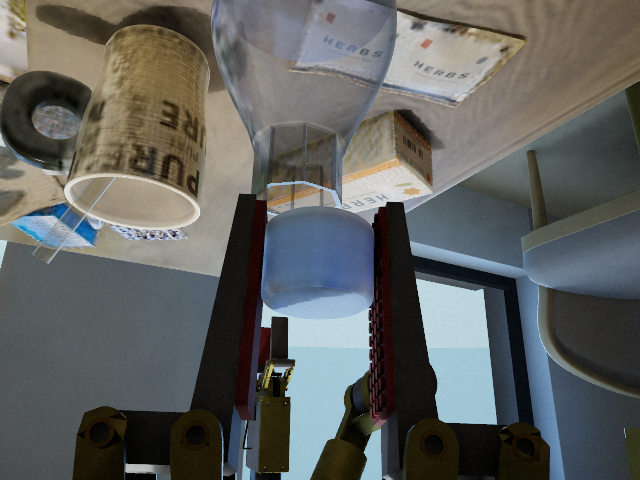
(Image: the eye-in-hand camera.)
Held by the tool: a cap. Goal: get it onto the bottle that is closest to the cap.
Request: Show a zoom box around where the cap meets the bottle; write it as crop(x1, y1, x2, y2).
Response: crop(180, 150, 410, 380)
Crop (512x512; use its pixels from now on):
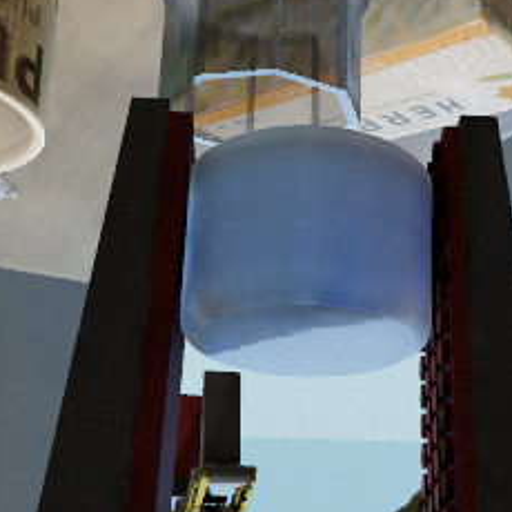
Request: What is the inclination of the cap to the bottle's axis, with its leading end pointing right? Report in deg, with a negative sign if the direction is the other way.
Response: 0
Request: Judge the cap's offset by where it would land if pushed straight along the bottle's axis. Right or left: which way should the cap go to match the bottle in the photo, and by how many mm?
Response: Left, 7 mm
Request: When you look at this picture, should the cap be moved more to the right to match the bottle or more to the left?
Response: left
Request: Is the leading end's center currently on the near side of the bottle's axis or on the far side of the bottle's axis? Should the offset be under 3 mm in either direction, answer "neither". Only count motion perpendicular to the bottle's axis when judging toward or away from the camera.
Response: far side
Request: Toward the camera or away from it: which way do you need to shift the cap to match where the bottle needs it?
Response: Toward
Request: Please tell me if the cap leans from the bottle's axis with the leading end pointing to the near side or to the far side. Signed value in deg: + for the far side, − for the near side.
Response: +5
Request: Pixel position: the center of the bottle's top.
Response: (260, 115)
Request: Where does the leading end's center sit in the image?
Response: (310, 181)
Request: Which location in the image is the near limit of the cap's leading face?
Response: (315, 119)
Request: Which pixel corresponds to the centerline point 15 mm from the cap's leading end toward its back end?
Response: (306, 287)
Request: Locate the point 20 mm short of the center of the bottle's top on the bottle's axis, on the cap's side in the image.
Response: (253, 261)
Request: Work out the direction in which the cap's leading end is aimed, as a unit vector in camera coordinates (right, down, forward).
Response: [0.03, -0.89, 0.45]
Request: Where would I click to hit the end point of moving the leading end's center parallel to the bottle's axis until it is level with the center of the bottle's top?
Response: (311, 131)
